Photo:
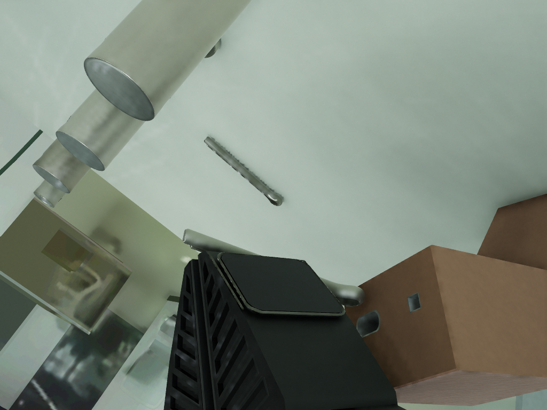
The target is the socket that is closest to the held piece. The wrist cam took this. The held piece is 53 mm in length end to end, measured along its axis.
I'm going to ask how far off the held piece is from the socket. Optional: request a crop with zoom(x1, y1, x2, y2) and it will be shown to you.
zoom(270, 240, 400, 370)
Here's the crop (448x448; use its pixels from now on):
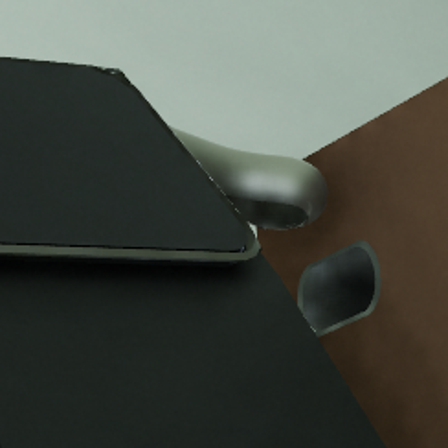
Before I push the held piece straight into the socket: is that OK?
Not yet. Swing the held piece's tail end 9° toward the bottom of the picture, pivoting on its leading end. Shift the held piece 6 mm toward the bottom of the picture and 1 mm nearer to the camera. Then guide it straight in.
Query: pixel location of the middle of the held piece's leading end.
[316, 207]
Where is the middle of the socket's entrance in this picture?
[337, 289]
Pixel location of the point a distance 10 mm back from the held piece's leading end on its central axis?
[214, 170]
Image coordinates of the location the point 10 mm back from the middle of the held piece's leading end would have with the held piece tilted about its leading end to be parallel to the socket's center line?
[212, 191]
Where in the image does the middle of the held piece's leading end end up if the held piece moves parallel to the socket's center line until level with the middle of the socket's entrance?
[336, 210]
